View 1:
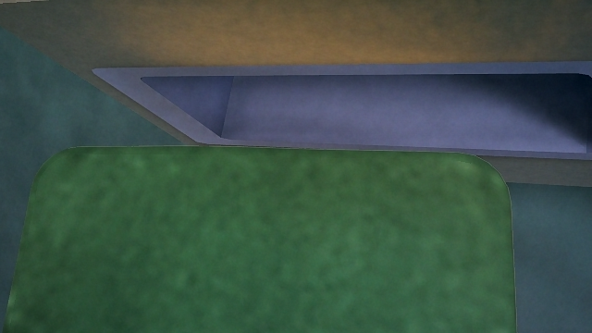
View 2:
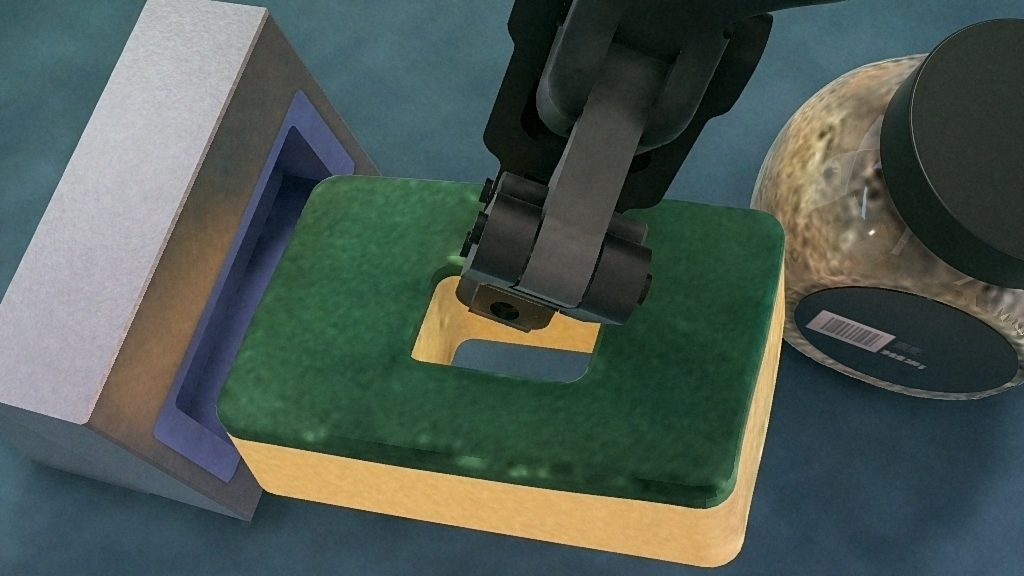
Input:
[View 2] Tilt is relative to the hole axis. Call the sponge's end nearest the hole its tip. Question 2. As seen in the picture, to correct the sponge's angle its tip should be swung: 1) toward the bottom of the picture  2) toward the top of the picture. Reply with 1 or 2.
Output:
2
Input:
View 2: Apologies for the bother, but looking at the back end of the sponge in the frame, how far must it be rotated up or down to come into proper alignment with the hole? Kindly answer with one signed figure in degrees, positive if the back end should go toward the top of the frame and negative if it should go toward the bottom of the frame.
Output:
-5°
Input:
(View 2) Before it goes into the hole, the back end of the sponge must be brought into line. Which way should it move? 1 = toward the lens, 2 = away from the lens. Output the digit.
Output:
1
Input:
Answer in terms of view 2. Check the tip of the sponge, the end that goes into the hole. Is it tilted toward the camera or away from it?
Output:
Toward the camera
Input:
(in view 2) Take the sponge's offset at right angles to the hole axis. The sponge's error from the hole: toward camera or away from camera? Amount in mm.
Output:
Toward camera, 9.7 mm.
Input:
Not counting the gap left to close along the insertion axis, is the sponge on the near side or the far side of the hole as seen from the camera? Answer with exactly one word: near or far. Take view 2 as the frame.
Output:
near
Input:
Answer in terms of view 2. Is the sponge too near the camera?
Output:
Yes
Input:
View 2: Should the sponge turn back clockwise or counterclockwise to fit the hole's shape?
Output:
counterclockwise
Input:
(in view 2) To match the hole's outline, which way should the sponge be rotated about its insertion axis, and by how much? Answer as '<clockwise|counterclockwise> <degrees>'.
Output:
counterclockwise 14
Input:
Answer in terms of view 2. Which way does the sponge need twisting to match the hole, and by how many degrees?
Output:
Counterclockwise, 14°
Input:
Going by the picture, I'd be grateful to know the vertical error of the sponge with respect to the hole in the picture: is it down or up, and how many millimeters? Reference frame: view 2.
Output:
Down, 7.7 mm
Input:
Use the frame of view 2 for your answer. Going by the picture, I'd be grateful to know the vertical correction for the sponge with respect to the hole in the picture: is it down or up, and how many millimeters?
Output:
Up, 7.7 mm
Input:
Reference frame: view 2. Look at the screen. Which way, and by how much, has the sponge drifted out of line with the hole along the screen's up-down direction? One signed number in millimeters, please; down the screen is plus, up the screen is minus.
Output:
+7.7 mm
